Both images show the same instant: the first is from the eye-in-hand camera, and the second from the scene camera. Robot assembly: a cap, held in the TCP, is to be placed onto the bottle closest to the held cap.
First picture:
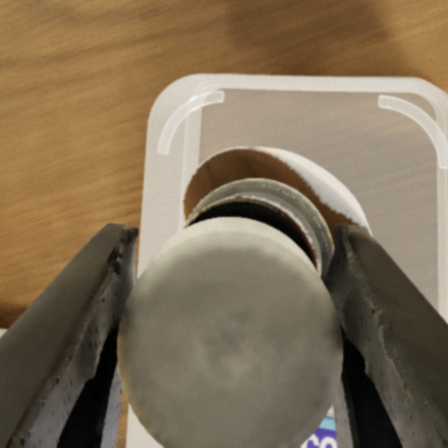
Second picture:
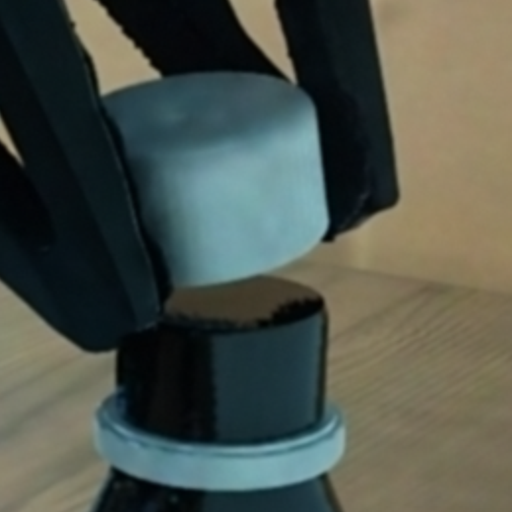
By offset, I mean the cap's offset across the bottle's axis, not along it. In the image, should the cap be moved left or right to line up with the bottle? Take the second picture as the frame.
Right

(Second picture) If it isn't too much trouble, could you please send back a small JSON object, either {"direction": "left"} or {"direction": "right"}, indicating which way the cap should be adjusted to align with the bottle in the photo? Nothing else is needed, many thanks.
{"direction": "right"}

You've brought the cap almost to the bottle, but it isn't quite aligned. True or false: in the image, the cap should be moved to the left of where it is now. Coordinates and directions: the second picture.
False

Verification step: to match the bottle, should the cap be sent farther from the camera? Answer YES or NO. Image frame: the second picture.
NO

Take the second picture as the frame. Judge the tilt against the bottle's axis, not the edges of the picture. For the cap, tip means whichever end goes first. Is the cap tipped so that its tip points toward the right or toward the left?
Its tip points toward the right.

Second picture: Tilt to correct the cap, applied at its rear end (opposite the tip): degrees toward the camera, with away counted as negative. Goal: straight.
-7°

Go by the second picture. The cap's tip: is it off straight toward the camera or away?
Away, by 7°.
